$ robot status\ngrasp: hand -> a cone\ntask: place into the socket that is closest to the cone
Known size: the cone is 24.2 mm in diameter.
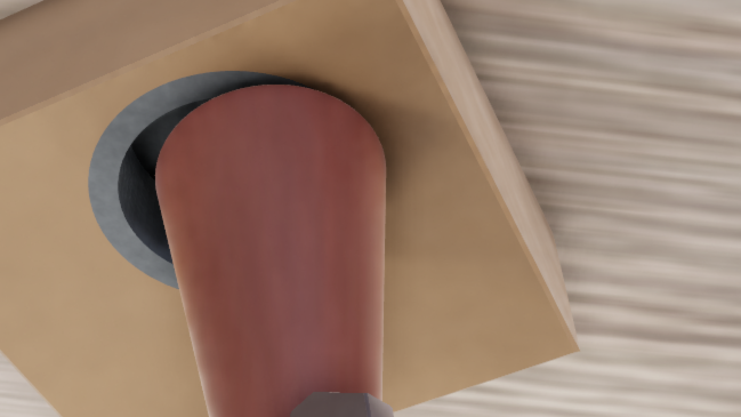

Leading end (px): (271, 175)
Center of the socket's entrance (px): (237, 193)
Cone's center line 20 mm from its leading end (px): (283, 312)
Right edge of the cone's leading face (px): (385, 173)
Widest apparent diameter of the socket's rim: 237 px
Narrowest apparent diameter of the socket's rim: 182 px
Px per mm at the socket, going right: 9.3
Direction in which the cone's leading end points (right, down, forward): [-0.10, -0.67, 0.73]
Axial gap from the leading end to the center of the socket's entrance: 1.3 mm
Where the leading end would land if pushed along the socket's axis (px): (271, 167)

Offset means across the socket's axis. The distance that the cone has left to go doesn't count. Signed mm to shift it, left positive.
3.6 mm

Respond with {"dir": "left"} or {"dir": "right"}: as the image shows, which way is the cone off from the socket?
{"dir": "right"}

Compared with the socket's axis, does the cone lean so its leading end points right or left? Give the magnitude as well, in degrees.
4° left

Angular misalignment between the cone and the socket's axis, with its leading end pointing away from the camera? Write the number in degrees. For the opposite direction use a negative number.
-1

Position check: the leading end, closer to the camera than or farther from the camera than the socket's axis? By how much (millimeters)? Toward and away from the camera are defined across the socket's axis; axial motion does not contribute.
3.7 mm closer

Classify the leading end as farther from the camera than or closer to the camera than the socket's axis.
Closer
